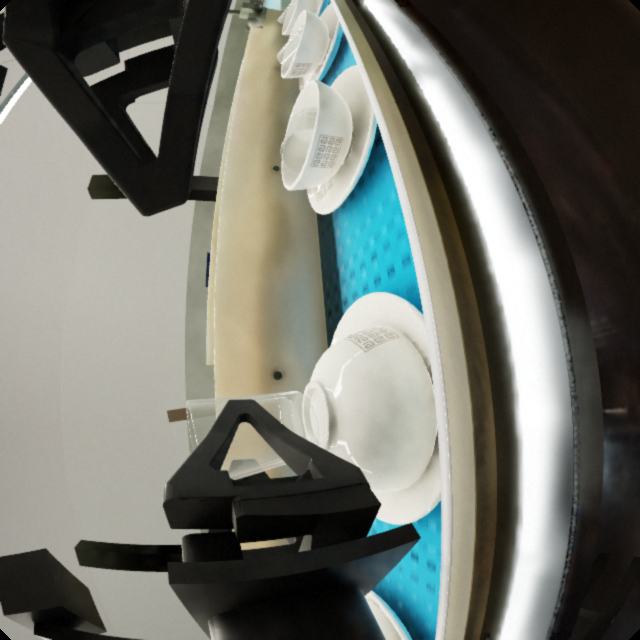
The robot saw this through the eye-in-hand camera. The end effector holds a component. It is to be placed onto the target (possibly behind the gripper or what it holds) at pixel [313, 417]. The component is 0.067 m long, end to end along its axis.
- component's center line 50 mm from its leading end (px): (223, 439)
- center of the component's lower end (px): (304, 422)
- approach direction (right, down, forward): [0.93, 0.01, 0.37]
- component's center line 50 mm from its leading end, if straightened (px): (221, 428)
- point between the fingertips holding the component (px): (242, 433)
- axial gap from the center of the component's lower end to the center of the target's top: 6.9 mm
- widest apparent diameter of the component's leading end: 64 px
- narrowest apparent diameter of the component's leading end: 27 px

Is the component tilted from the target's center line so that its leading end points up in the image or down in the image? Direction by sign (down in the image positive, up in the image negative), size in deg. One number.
-7

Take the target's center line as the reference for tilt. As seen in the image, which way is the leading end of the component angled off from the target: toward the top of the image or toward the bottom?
top
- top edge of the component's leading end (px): (297, 391)

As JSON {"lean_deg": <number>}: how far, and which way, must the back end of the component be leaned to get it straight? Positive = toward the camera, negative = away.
{"lean_deg": -7}

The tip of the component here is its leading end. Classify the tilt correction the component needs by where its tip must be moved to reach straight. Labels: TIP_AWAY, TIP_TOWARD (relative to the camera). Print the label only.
TIP_TOWARD
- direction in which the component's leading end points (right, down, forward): [0.86, -0.06, 0.50]
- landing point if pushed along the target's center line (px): (315, 421)
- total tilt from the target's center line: 9°
